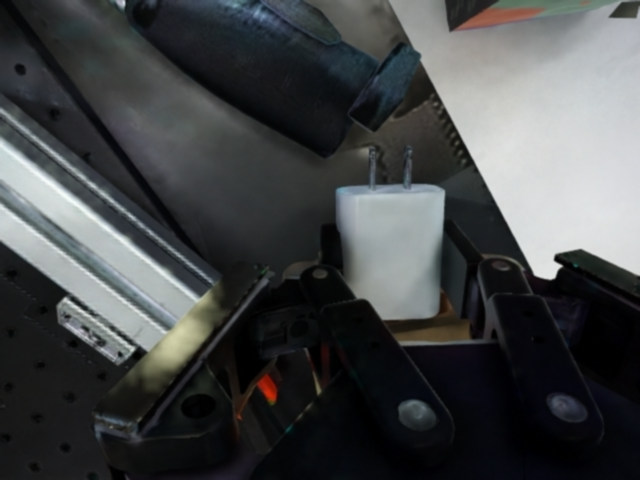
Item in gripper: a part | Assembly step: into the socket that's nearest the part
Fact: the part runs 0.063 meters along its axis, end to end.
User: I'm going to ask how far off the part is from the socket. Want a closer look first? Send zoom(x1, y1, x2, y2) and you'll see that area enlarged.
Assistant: zoom(210, 100, 560, 450)
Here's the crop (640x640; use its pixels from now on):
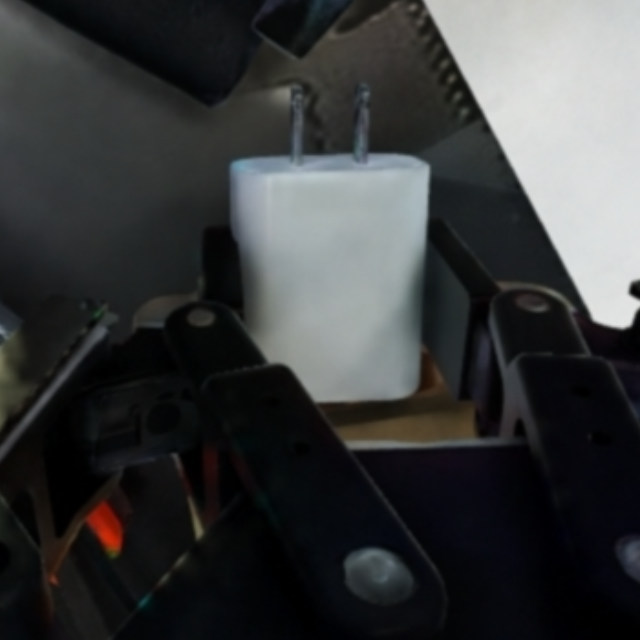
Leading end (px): (324, 380)
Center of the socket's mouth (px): (352, 377)
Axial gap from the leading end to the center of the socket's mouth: 4.7 mm

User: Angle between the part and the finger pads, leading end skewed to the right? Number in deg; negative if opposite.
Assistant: 0

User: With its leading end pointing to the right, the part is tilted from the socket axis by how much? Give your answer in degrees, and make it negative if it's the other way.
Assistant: -8

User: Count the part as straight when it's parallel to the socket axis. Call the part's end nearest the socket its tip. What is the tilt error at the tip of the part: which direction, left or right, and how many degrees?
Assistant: Left, 8°

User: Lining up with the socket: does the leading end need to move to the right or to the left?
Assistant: Right

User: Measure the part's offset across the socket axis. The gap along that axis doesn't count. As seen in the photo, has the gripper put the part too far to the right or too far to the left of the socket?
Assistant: It has put it too far to the left.

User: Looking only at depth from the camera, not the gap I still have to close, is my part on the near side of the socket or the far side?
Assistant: It's on the near side.

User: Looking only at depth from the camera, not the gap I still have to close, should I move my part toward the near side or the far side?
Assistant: Toward the far side.
